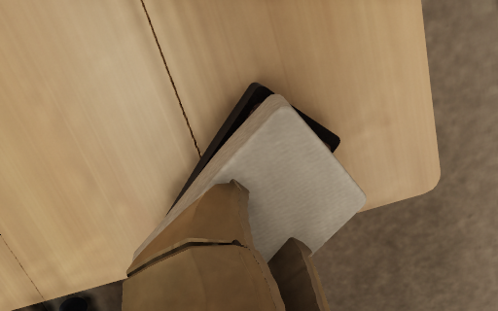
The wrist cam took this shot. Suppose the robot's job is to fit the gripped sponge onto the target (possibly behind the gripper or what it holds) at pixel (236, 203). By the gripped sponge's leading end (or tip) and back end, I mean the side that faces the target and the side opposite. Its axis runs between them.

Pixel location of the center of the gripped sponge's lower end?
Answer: (248, 212)
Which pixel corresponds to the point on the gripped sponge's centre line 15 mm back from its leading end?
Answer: (253, 230)
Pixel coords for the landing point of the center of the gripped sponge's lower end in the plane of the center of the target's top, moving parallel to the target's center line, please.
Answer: (248, 201)
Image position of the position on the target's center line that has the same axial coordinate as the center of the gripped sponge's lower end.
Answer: (235, 214)
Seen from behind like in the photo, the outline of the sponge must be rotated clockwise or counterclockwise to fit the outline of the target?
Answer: counterclockwise
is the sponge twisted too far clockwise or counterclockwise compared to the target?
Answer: clockwise
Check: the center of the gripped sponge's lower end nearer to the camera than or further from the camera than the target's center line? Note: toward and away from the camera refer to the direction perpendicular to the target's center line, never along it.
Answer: Nearer
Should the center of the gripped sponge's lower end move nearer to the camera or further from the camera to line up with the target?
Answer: Further
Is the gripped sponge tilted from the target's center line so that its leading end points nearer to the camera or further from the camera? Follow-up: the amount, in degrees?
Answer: Nearer, 7.8 degrees
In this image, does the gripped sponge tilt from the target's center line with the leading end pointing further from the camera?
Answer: No
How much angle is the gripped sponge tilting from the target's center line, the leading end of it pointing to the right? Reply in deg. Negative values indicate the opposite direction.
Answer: -8.2
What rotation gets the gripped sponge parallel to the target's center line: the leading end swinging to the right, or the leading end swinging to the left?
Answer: Right
